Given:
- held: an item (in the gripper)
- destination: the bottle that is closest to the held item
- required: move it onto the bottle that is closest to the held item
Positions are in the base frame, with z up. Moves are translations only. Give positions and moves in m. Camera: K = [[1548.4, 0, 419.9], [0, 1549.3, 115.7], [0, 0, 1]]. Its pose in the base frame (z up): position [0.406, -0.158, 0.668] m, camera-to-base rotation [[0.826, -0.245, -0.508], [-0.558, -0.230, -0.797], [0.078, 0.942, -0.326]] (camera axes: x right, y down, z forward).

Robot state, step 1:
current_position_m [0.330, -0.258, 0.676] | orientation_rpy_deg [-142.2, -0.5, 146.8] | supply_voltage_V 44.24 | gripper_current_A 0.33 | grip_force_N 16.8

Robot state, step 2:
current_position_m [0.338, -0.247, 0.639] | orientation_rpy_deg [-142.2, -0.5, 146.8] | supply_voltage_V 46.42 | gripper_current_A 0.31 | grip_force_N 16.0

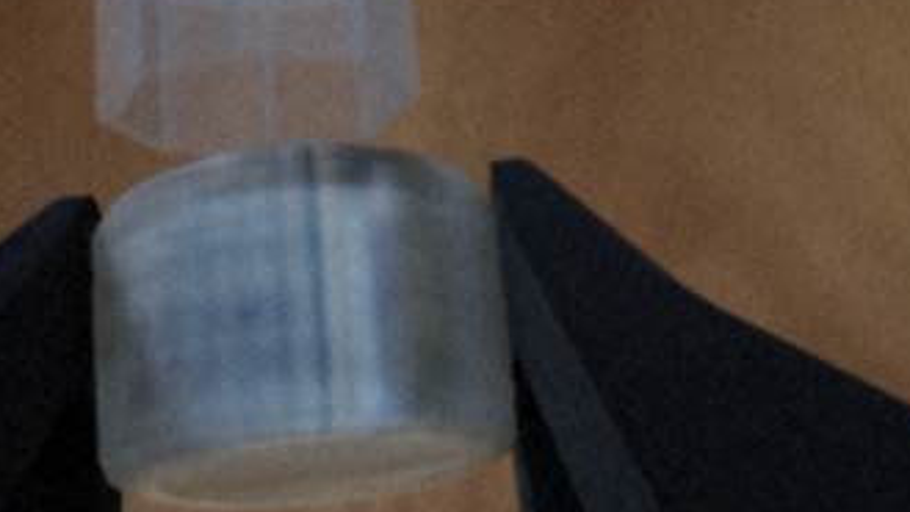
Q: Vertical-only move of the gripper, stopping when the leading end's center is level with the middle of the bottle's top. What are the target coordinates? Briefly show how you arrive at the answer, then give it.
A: Now at [0.338, -0.247, 0.639]
Move by [0.000, 0.000, -0.008]
x: 0.338 + 0.000 = 0.338
y: -0.247 + 0.000 = -0.247
z: 0.639 - 0.008 = 0.631
Answer: [0.338, -0.247, 0.631]
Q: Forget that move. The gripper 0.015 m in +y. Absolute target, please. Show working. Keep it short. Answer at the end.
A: Now at [0.338, -0.247, 0.639]
Move by [0.000, 0.015, 0.000]
x: 0.338 + 0.000 = 0.338
y: -0.247 + 0.015 = -0.232
z: 0.639 + 0.000 = 0.639
Answer: [0.338, -0.232, 0.639]
